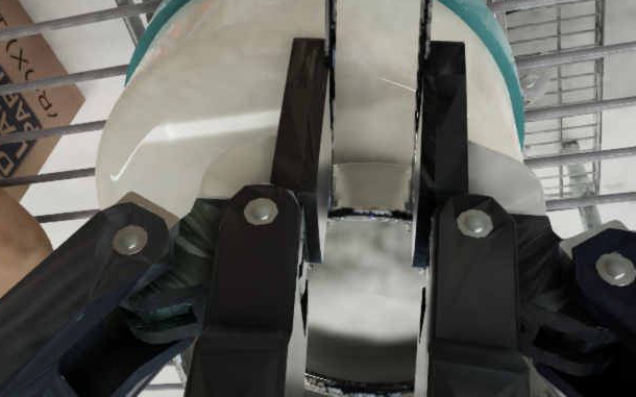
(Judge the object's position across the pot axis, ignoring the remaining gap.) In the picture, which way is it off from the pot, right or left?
right
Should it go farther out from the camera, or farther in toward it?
Farther in toward the camera, 12.8 mm.
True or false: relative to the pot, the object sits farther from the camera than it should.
True
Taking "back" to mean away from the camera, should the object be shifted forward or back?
forward
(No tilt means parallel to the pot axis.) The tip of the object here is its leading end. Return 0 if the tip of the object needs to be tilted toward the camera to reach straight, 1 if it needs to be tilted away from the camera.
0
